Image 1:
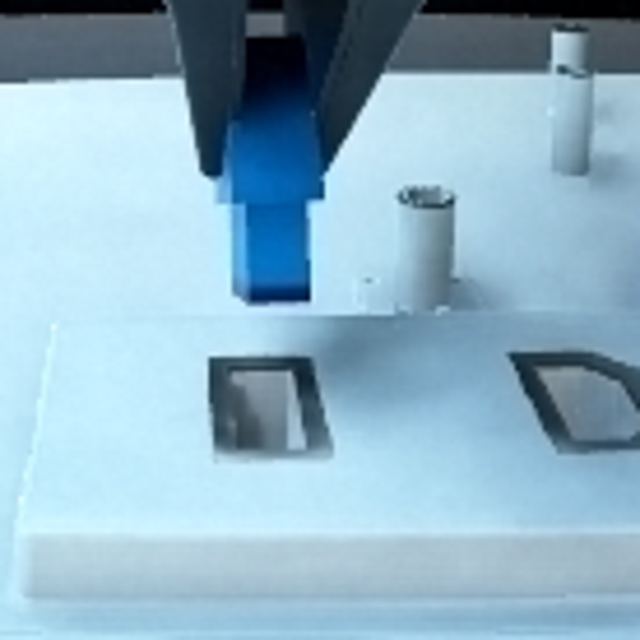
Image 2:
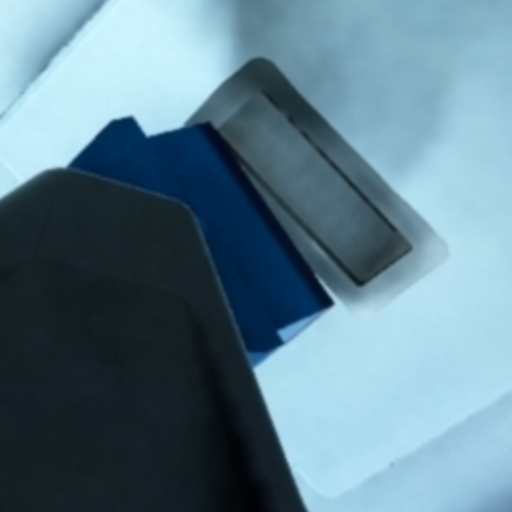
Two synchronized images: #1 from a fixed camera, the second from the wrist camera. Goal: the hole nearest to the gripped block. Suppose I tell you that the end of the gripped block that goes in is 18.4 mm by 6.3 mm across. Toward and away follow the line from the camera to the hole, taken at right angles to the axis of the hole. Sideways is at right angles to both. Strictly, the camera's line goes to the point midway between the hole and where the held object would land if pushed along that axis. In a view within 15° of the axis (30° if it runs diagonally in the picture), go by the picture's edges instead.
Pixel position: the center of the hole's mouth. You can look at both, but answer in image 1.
(266, 404)
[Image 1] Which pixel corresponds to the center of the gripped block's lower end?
(269, 298)
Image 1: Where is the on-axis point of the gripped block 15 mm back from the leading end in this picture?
(264, 153)
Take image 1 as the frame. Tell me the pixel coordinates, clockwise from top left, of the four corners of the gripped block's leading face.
(231, 293), (287, 292), (311, 303), (248, 304)
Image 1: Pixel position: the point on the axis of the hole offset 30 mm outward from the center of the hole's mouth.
(268, 129)
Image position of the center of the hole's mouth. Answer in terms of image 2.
(311, 189)
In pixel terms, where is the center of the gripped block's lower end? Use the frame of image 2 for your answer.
(248, 231)
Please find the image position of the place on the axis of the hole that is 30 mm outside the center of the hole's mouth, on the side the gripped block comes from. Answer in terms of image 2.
(166, 376)
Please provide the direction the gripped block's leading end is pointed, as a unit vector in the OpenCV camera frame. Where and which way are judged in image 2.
[0.63, -0.15, 0.76]
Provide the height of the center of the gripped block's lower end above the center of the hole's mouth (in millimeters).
11.3
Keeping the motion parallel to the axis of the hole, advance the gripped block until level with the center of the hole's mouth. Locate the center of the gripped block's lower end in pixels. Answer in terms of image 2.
(296, 171)
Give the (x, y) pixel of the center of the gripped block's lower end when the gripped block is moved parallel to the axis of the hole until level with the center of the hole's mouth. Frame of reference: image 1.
(266, 395)
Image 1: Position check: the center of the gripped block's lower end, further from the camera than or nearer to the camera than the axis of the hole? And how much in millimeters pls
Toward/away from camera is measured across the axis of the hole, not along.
2.1 mm further
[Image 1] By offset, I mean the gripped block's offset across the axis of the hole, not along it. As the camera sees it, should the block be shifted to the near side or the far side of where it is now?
the near side
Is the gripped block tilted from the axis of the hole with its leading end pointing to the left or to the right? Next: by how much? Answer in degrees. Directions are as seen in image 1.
2° right
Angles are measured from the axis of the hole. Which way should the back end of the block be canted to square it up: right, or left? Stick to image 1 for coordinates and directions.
It should be canted right.
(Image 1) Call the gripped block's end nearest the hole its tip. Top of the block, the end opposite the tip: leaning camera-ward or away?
Away
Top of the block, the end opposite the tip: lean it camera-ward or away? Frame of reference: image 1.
Camera-ward
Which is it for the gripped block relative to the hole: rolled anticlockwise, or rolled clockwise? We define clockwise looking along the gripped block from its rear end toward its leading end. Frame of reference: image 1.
anticlockwise
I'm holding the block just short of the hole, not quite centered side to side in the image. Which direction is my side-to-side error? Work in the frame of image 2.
Leftward.
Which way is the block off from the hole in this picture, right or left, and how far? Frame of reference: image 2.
Left, 2.0 mm
